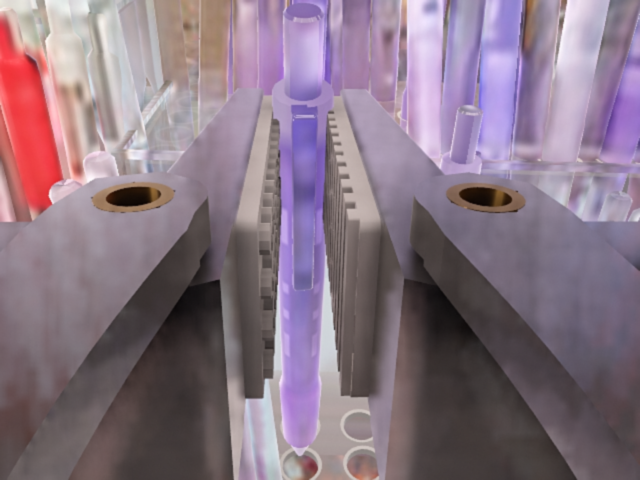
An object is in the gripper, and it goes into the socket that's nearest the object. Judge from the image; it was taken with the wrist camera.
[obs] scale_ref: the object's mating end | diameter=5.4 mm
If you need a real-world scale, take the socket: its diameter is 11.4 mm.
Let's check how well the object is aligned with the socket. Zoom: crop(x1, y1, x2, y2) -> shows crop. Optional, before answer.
crop(220, 320, 380, 480)
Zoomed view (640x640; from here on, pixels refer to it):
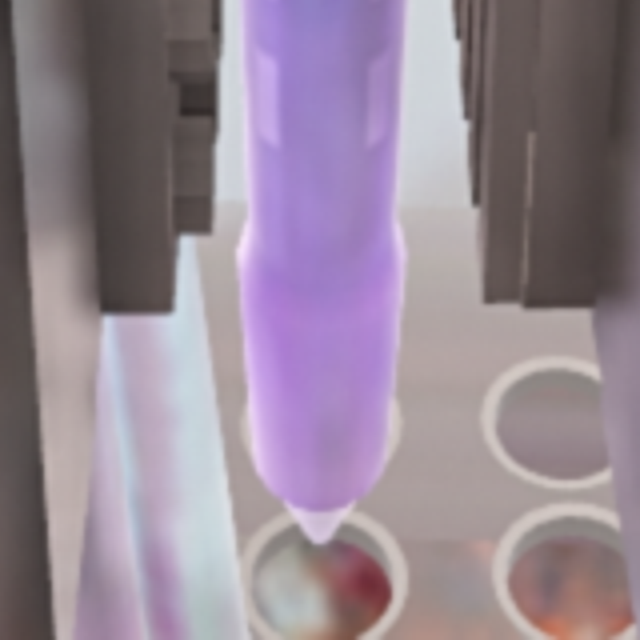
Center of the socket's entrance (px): (322, 578)
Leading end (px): (319, 537)
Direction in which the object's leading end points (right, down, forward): [-0.03, 0.70, 0.71]
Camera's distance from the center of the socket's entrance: 19.8 cm
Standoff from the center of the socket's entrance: 1.0 mm
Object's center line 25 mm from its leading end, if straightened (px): (321, 331)
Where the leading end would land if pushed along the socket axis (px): (319, 544)
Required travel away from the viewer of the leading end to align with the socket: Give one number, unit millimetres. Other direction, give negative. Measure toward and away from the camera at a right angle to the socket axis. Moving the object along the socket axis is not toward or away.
-3.1
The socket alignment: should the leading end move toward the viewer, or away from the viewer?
Toward
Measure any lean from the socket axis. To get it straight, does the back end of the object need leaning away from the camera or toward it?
Away from the camera
